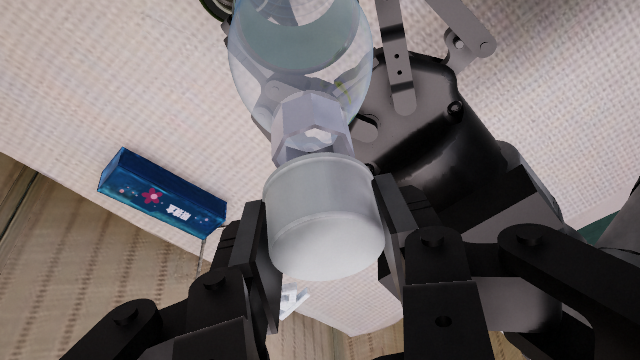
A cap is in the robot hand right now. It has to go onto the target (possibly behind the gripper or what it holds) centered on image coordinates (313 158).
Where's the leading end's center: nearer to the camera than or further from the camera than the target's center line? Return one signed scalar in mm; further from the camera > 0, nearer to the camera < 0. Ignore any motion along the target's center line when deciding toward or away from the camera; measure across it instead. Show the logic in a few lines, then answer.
Leading end at (318, 192), target at (313, 158)
Gap along the axis ≈ 15.2 mm
Pushed straight on, it lands at (314, 159)
Its miss has a component of 1.2 px further from the camera
Scale that way ≈ 2.33 px/mm
Offset = 1.2 / 2.33 = 0.5 mm
Final answer: 0.5
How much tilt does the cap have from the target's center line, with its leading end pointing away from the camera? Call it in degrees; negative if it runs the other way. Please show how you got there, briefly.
Leading end at (318, 192)
20 mm back along its center line: (327, 247)
If it were straight, that would be at (325, 244)
The difference has a component of 3.7 px further from the camera
At about 2.31 px/mm, that's 3.7 / 2.31 = 1.6 mm
Its back end leans asin(1.6 / 20) = 5° that way, so its leading end points nearer to the camera
Final answer: -5
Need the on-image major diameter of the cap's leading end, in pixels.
113
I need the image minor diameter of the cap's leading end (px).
74
